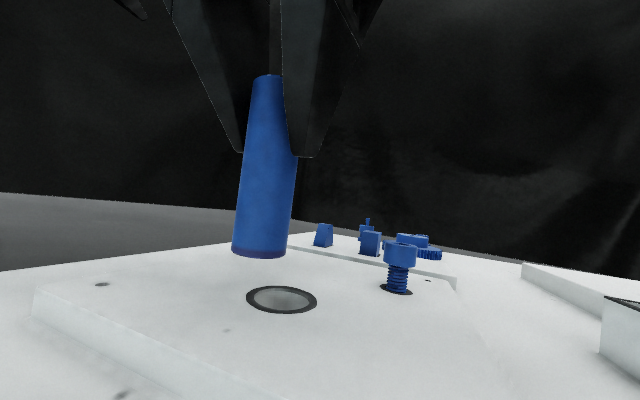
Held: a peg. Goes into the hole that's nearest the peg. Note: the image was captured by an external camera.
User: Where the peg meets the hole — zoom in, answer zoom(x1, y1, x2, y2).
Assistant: zoom(110, 10, 500, 400)
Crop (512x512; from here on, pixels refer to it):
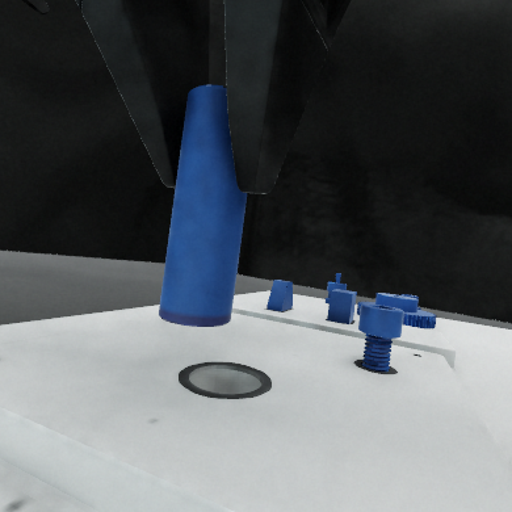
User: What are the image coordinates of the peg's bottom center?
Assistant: (195, 318)
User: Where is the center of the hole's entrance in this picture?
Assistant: (226, 378)
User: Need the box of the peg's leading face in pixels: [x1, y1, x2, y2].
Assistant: [158, 311, 230, 327]
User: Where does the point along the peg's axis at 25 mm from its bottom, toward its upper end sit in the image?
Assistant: (209, 210)
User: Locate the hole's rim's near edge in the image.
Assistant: (226, 394)
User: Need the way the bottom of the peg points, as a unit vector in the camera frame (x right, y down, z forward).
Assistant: [-0.13, 0.99, -0.02]
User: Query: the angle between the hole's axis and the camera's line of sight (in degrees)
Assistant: 69.2
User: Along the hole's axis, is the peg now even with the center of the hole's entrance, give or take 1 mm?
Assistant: No
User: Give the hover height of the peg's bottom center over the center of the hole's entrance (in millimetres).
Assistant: 13
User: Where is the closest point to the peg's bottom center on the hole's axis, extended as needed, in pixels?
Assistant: (233, 320)
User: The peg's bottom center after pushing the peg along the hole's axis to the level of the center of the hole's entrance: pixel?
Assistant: (187, 378)
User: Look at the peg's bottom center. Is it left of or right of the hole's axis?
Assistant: Left
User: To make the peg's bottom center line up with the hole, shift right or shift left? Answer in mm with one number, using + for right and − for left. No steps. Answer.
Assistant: +9
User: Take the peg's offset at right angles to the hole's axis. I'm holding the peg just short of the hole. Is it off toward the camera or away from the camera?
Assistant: It's off toward the camera.
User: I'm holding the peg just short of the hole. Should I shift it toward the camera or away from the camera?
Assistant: I should shift it away from the camera.
